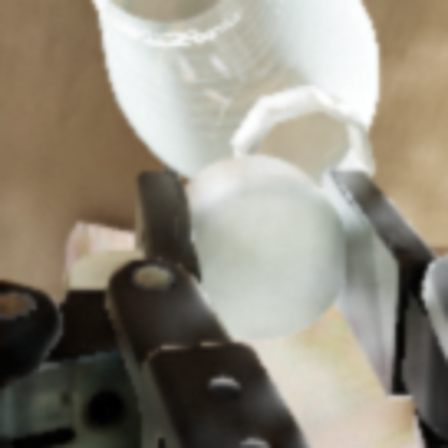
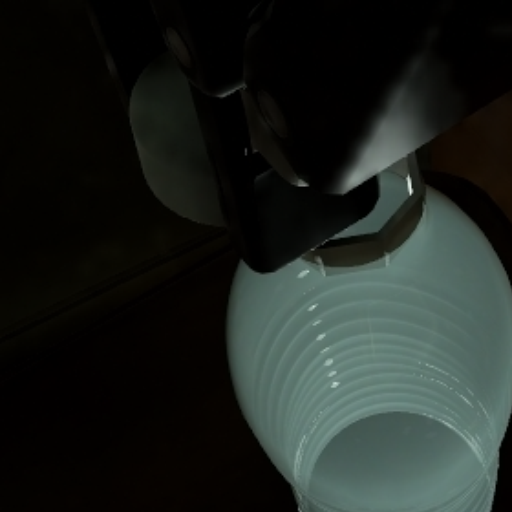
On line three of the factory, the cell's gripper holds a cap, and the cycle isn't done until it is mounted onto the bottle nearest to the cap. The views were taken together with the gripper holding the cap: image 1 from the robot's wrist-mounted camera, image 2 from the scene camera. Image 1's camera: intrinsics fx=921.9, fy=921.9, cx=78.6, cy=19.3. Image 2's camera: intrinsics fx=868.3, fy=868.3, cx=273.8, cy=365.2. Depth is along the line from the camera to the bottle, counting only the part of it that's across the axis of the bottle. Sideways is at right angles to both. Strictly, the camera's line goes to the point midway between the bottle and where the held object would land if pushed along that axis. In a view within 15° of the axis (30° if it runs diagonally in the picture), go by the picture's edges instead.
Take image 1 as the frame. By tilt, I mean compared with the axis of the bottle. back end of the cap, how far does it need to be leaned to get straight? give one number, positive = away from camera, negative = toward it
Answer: +9°

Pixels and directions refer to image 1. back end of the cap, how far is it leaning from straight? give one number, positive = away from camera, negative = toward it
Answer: -9°

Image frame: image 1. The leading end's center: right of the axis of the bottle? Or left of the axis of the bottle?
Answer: Left

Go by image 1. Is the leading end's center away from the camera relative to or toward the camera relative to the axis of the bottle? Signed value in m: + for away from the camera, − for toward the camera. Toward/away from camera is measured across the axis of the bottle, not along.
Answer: 0.004
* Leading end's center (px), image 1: (249, 234)
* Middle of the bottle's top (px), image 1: (308, 165)
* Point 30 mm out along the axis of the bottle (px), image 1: (364, 256)
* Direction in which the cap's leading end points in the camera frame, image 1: [-0.01, -0.15, 0.99]
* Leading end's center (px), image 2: (238, 152)
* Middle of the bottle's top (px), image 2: (342, 180)
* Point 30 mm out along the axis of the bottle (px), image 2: (316, 33)
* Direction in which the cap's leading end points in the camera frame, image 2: [0.06, 0.51, 0.86]
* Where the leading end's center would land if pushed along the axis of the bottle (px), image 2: (245, 172)
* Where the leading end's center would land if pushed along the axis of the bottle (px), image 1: (243, 220)
